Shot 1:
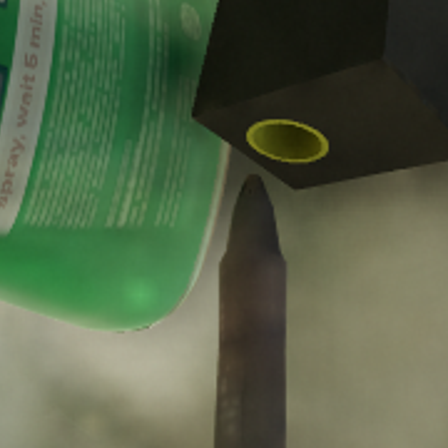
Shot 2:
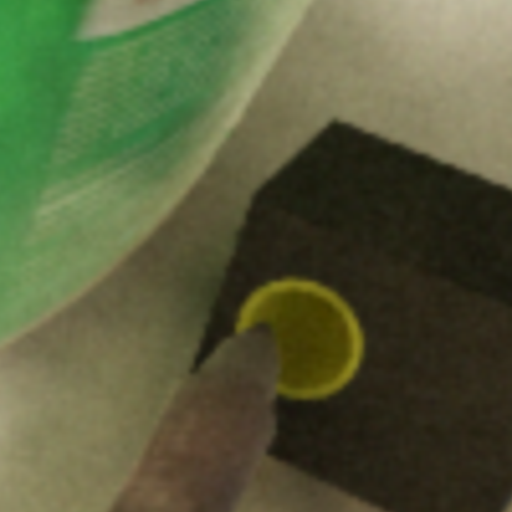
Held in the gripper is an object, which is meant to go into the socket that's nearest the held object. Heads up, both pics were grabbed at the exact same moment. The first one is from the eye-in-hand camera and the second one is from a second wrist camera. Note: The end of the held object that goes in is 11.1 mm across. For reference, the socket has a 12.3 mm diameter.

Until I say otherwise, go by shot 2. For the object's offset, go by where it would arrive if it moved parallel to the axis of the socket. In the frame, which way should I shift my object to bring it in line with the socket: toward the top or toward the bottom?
bottom

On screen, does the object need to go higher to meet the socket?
No

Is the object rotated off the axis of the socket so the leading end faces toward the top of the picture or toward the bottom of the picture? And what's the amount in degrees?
7° up

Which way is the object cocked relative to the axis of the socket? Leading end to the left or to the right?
left

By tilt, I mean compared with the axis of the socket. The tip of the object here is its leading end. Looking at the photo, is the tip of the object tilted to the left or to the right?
To the left.
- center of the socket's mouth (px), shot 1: (287, 142)
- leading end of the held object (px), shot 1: (253, 177)
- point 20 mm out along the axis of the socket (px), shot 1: (269, 246)
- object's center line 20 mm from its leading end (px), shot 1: (253, 289)
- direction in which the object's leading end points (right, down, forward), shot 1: [0.04, -0.97, 0.25]
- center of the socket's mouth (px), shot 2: (297, 340)
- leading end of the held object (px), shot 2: (262, 331)
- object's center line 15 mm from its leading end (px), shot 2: (222, 410)
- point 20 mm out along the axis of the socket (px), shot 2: (232, 418)
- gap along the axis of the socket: 8.7 mm
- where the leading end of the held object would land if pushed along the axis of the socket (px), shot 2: (290, 300)
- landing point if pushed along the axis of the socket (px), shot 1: (261, 133)
